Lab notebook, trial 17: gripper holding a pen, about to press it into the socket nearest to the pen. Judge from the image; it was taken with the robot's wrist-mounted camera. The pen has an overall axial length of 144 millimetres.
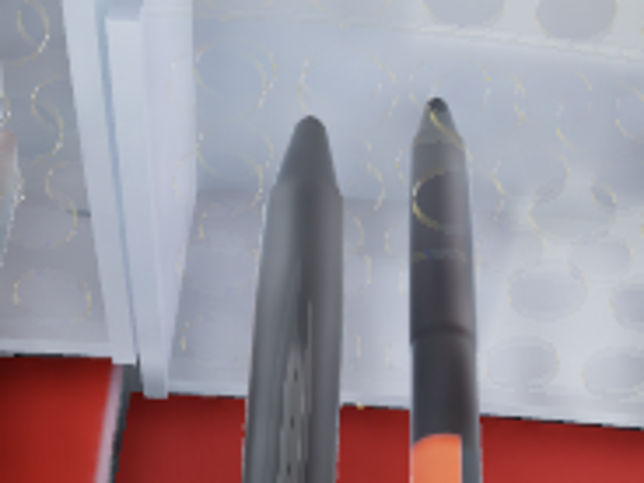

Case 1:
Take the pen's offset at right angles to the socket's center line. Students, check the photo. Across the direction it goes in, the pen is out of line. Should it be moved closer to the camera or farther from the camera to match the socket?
Closer

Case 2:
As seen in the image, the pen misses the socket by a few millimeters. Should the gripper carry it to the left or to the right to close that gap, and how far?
To the right, 4.7 mm

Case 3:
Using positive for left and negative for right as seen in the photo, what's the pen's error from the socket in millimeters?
+4.7 mm

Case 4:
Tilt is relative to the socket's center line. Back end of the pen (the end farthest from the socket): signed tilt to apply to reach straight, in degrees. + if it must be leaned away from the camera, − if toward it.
-14°
